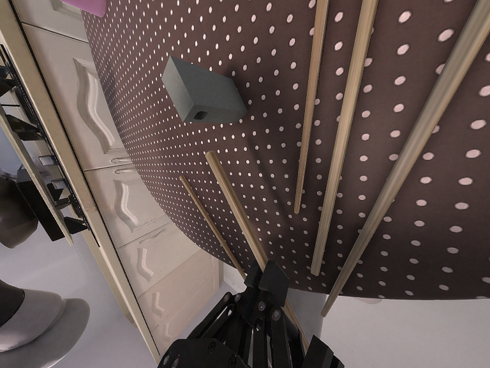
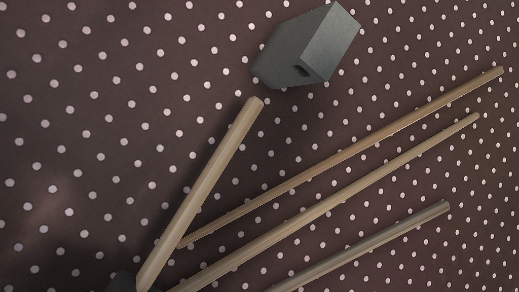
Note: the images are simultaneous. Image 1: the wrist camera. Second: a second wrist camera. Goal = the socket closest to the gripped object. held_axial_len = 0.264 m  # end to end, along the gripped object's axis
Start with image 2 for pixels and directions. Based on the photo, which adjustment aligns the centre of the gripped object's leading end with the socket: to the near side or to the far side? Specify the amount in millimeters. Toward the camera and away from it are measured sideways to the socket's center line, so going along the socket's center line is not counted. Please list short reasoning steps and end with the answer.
Image 2: leading end at (258, 99), socket at (300, 71)
Image 1: leading end at (209, 152), socket at (200, 115)
Let g be the gap along the axis, d the offset away from image 2's camera, and s the offset to the right in image 2
s ≈ -9.0 mm
In image 2 it looks 19.3 mm out along the axis: 0.93 g + 0.37 d + 0.01 s = 19.3
In image 1 it looks -6.0 mm across the axis (right is positive): 0.91 d + 0.42 s = -6.0
Solving: g = 21.8 mm, d = -2.4 mm
Answer: far side, 2.4 mm
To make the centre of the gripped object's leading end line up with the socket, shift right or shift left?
right
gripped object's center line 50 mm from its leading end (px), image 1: (240, 215)
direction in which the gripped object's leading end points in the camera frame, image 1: [-0.44, -0.90, 0.00]
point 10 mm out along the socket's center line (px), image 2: (289, 89)
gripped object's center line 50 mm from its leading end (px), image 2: (194, 200)
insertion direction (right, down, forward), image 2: [0.52, -0.83, 0.20]
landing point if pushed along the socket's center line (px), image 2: (284, 58)
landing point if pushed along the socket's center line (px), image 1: (195, 124)
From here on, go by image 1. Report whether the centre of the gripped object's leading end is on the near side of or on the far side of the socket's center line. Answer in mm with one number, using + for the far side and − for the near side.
+7.3
